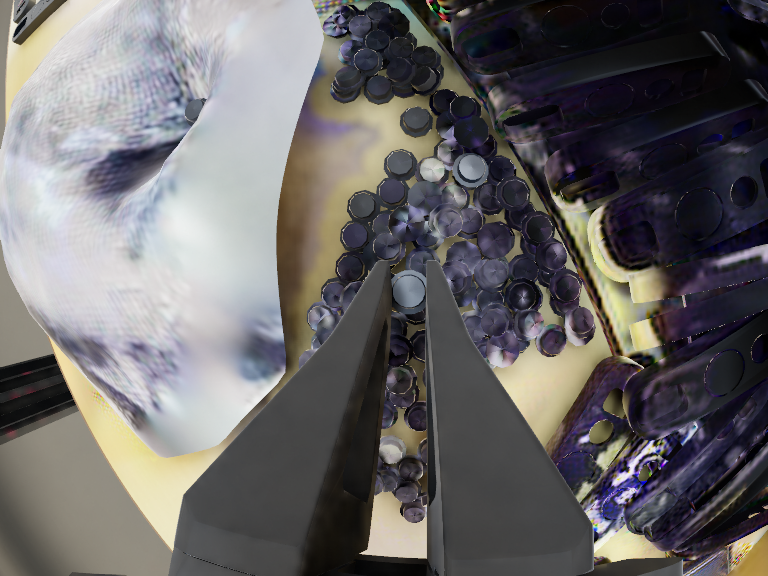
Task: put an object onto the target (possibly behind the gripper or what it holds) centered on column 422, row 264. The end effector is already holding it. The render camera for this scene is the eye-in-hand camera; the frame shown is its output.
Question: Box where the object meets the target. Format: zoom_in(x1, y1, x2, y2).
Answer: zoom_in(350, 230, 480, 360)
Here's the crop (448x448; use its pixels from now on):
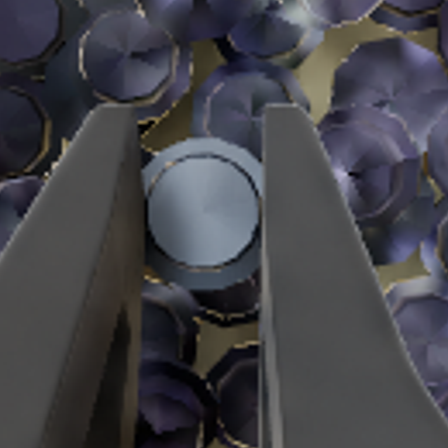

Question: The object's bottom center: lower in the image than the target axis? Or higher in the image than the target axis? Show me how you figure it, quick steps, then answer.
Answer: Bottom at [204, 215], target at [251, 118]
Gap along the axis ≈ 21.9 mm
Pushed straight on, it lands at [212, 199]
Its miss has a component of 81.8 px toward the bottom of the picture
Scale that way ≈ 9.66 px/mm
Offset = 81.8 / 9.66 = 8.5 mm
Final answer: Lower
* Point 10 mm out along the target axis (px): [251, 117]
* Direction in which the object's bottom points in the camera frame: [0.10, 0.07, 0.99]
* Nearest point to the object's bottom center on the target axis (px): [251, 117]
